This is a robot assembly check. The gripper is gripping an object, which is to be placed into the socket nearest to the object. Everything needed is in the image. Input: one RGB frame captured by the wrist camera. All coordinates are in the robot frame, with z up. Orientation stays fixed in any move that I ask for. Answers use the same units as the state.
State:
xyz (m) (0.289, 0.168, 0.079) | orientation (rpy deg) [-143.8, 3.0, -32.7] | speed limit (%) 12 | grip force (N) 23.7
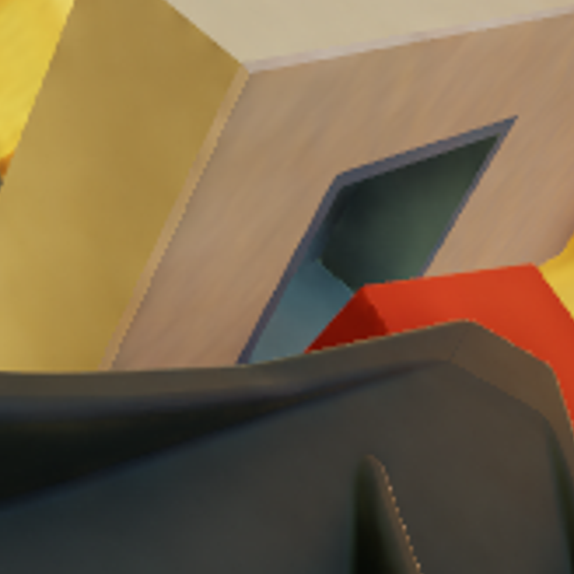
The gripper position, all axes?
(0.289, 0.168, 0.079)
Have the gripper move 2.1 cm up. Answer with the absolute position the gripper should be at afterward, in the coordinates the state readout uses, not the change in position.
(0.289, 0.168, 0.100)
